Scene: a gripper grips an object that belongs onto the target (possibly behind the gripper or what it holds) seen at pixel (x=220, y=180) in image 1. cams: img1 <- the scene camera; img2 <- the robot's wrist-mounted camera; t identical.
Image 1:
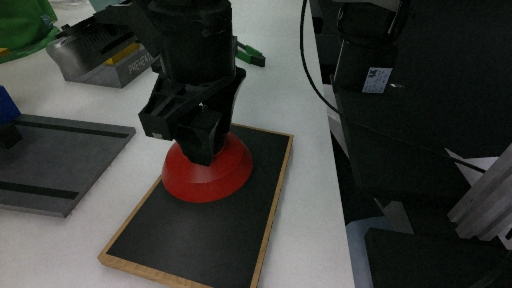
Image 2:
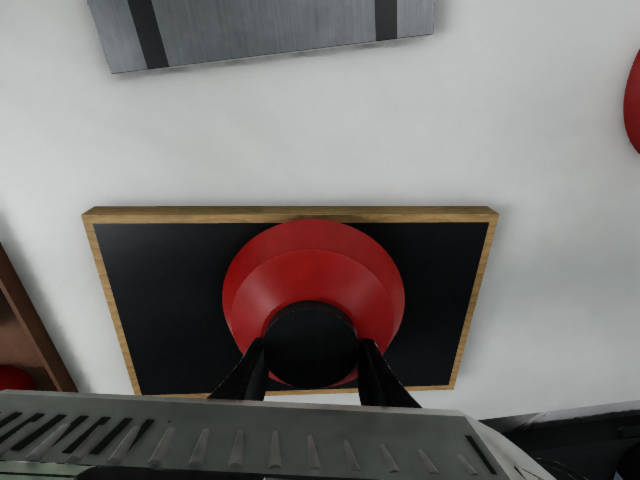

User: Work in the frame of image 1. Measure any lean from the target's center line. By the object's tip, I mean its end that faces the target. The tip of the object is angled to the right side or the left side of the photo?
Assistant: It is angled to the right side.

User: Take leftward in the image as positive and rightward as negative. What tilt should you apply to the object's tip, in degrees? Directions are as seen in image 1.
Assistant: 6°

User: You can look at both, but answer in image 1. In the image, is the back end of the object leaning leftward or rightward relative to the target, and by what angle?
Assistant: Leftward, 6°

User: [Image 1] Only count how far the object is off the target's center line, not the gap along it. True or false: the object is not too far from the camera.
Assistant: False

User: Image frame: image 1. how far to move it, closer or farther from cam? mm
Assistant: closer, 15.5 mm

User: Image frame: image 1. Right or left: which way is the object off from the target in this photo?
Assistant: It's off to the left.

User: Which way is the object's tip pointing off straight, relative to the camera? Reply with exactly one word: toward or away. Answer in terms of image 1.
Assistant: away

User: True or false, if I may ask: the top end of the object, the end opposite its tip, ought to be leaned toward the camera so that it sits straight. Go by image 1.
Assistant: False

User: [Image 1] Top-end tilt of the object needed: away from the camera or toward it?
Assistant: The top end needs tilting 2° away from the camera.
